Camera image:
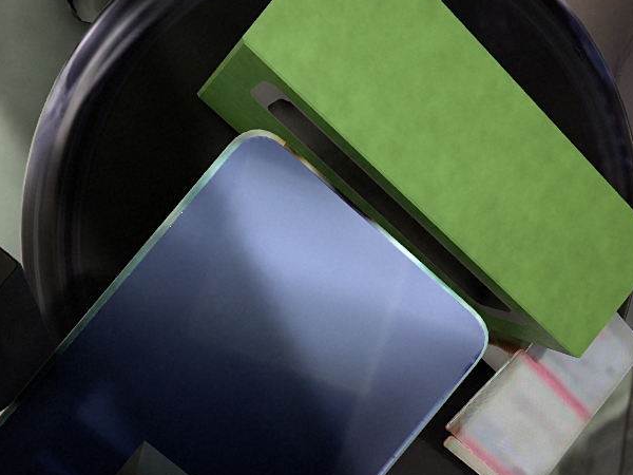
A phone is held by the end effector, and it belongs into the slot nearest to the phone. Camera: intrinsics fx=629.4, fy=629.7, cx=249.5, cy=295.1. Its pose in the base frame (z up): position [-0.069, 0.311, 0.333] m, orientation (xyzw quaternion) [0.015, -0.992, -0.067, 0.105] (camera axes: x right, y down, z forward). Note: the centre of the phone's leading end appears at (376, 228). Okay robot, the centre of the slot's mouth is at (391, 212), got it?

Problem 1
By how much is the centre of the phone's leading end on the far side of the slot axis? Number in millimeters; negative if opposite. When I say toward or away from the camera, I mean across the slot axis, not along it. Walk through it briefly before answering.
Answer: Leading end at (376, 228), slot at (391, 212)
Gap along the axis ≈ 9.3 mm
Pushed straight in, it lands at (399, 199)
Its miss has a component of 14.6 px to the near side
Scale that way ≈ 1.05 px/mm
Offset = 14.6 / 1.05 = 13.9 mm
Final answer: -13.9
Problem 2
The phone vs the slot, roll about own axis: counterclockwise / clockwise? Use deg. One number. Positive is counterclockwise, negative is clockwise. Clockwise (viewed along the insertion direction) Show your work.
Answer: Across its leading end, its midline runs from (264, 128) to (481, 321)
Matched to the slot, that would run from (268, 125) to (471, 319)
So it's rolled about 8° counterclockwise
Final answer: 8
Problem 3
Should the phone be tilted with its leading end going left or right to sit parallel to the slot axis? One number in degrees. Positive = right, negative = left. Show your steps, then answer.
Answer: Leading end at (376, 228)
50 mm back along its center line: (249, 379)
If it were straight, that would be at (252, 382)
The difference has a component of 4.3 px left
At about 3.99 px/mm, that's 4.3 / 3.99 = 1.1 mm
Its back end leans asin(1.1 / 50) = 1° that way, so its leading end points right
Final answer: -1
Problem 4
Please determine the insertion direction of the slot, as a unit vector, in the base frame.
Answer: [-0.61, -0.80, 0.00]
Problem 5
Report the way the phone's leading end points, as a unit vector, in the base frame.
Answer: [-0.62, -0.78, 0.01]
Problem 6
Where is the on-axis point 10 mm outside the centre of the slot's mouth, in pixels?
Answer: (369, 240)
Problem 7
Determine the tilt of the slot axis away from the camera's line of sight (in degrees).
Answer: 75°
